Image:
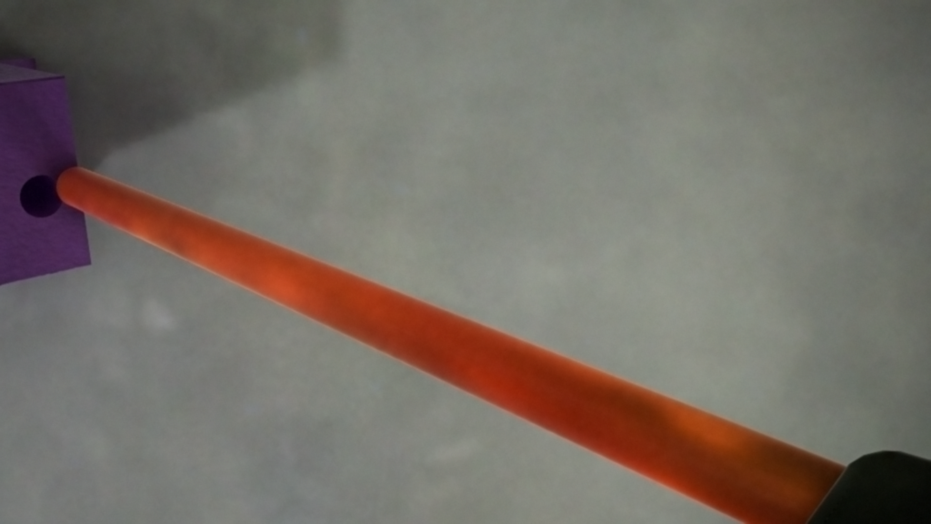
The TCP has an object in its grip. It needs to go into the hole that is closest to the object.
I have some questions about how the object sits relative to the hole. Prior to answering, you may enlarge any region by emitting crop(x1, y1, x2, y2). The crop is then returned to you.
crop(0, 130, 160, 290)
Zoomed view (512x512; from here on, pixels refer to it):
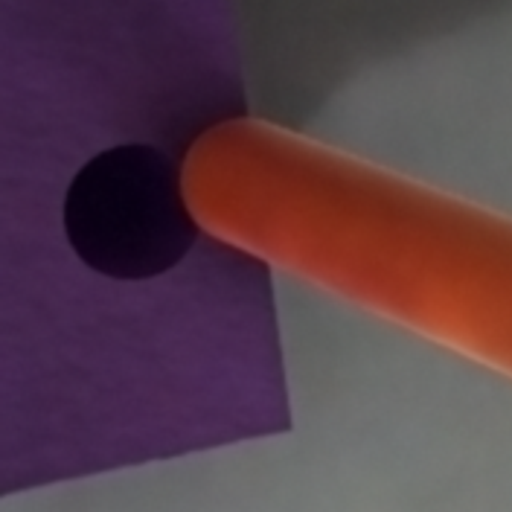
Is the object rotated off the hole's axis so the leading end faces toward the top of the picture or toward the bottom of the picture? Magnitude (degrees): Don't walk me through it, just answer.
1° up
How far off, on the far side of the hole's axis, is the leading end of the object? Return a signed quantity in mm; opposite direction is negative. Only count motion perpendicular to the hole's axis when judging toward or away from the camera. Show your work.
Leading end at (241, 179), hole at (133, 212)
Gap along the axis ≈ 3.2 mm
Pushed straight in, it lands at (222, 172)
Its miss has a component of 65.7 px to the far side
Scale that way ≈ 15.01 px/mm
Offset = 65.7 / 15.01 = 4.4 mm
Final answer: 4.4
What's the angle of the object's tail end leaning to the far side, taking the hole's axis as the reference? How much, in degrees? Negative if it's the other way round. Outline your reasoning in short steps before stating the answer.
If it were straight, the object would be seen about 23° from end-on
It's seen about 22° from end-on
Its tail end leans 23 - 22 = 1° to the near side, so its leading end points to the far side
Final answer: -1
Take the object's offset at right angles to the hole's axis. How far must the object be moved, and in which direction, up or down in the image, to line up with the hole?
4.6 mm down
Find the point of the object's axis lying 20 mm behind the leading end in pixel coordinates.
(359, 230)
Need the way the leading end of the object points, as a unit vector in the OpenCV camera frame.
[-0.63, -0.21, 0.75]
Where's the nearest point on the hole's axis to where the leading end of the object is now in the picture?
(151, 219)
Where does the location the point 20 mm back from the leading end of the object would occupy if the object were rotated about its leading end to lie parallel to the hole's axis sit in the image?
(368, 227)
